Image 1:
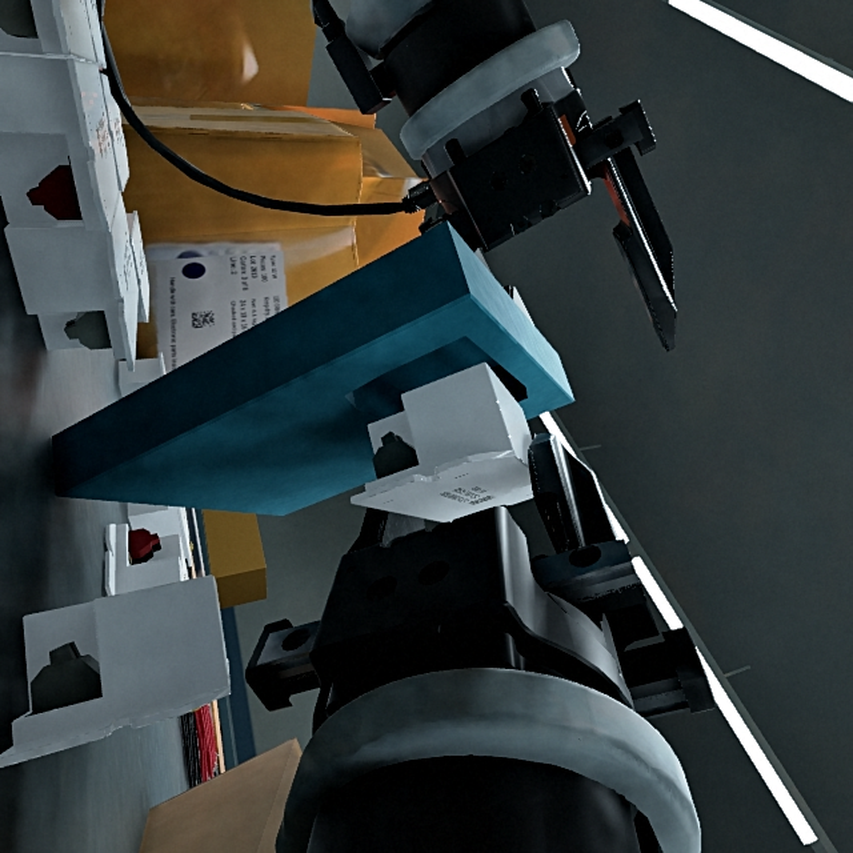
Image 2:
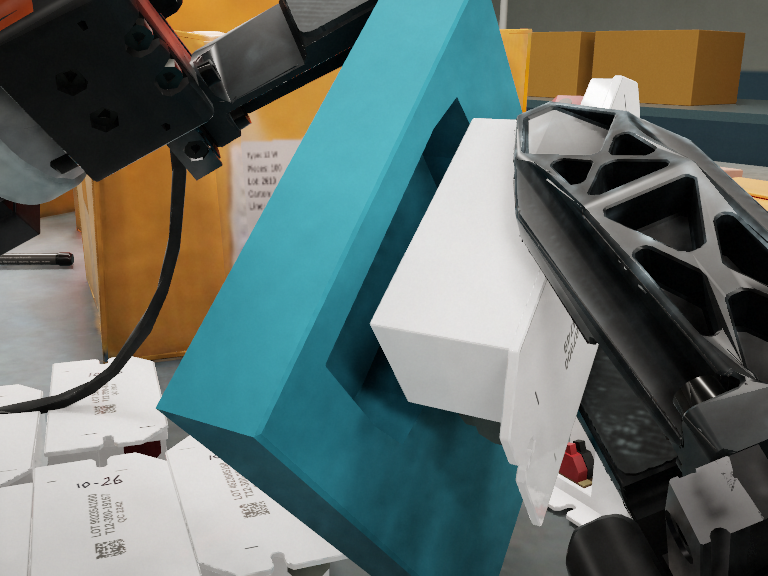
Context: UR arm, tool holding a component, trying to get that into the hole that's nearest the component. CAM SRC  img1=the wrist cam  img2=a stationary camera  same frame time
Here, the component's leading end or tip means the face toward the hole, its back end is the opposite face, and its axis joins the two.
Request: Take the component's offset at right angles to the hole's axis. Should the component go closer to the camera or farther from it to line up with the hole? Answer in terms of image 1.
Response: Closer
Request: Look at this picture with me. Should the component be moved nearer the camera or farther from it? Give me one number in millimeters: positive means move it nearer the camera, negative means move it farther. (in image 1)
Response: +6.0 mm
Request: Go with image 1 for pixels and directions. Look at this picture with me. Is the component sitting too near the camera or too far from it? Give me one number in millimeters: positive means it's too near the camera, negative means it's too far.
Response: -6.0 mm
